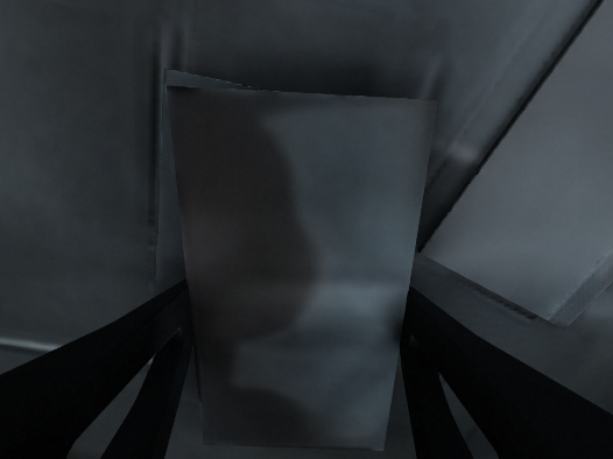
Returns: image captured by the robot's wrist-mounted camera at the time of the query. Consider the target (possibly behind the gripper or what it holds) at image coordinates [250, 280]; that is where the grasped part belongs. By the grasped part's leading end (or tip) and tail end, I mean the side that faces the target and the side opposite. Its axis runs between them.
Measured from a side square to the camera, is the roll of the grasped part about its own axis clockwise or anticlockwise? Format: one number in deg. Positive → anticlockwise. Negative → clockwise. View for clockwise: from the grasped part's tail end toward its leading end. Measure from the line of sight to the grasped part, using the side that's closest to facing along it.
2
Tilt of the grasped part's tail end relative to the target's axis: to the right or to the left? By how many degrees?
0°
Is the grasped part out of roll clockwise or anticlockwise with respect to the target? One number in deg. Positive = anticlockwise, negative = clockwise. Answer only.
9
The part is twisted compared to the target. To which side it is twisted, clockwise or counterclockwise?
Counterclockwise
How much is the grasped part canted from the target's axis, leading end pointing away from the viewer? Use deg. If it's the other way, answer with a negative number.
1
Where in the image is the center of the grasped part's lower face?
(298, 302)
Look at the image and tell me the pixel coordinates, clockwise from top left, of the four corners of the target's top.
(162, 66), (393, 117), (309, 421), (149, 396)
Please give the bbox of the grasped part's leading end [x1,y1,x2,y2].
[170, 86, 436, 443]
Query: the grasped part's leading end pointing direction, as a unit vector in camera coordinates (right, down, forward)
[0.00, -0.40, 0.92]
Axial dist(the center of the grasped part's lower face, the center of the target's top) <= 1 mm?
no
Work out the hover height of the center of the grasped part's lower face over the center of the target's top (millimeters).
11.3 mm
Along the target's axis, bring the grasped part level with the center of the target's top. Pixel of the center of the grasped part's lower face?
(299, 282)
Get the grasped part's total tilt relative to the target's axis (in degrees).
1°
